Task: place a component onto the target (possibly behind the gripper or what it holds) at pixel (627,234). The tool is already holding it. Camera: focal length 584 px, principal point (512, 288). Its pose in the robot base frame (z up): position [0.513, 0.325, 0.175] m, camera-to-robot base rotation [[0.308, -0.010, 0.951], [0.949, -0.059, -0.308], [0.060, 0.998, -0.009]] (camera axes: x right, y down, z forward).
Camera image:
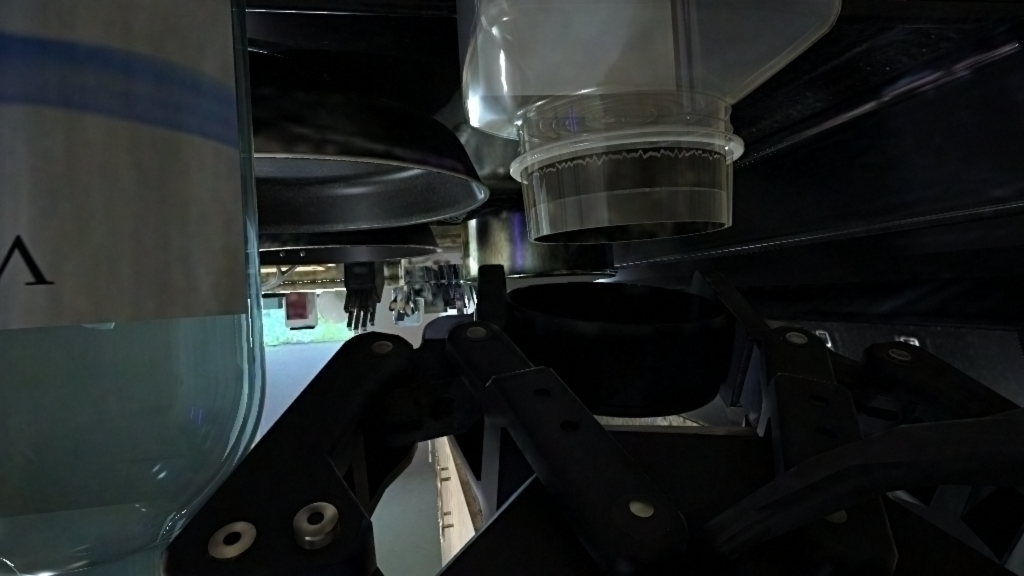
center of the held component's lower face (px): (611, 299)
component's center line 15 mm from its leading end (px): (608, 357)
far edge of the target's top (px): (626, 241)
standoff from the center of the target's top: 16.0 mm
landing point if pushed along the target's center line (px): (608, 236)

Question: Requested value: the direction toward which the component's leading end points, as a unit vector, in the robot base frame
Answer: [-0.15, 0.14, -0.98]

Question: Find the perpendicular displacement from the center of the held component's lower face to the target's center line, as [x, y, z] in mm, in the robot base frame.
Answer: [-1.4, 4.9, 0.0]

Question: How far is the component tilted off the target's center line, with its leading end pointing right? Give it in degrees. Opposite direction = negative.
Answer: 7

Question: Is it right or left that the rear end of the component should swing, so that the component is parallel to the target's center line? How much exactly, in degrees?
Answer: 7 deg right

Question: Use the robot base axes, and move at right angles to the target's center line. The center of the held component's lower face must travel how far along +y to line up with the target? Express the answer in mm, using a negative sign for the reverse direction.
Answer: 4.9

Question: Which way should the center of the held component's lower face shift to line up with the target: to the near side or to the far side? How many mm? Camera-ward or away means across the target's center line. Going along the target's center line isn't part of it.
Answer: Can't tell exactly from this view: somewhere between 10.0 mm to the near side and 2.0 mm to the far side. I'd look again from closer, or from another side.

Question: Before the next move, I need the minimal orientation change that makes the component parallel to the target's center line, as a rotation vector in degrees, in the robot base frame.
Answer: [-8, -9, 0]

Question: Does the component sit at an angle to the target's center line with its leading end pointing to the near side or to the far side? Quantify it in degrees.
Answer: 10 deg to the near side
